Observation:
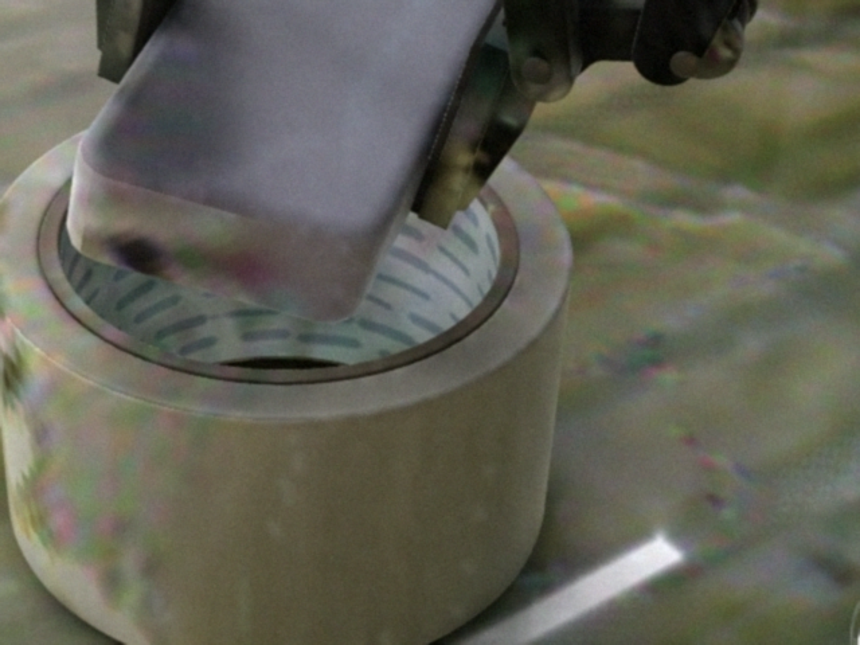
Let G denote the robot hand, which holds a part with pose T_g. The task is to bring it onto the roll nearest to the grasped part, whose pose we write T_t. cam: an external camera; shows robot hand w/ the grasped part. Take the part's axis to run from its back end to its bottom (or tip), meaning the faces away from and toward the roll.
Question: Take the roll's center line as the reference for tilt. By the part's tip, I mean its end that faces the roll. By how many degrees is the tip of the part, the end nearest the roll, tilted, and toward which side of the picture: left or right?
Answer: 9.5° to the left

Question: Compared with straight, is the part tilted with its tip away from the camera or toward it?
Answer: It's tilted with its tip away from the camera.

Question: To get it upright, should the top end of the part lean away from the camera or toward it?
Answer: away

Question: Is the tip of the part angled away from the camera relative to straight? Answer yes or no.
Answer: yes
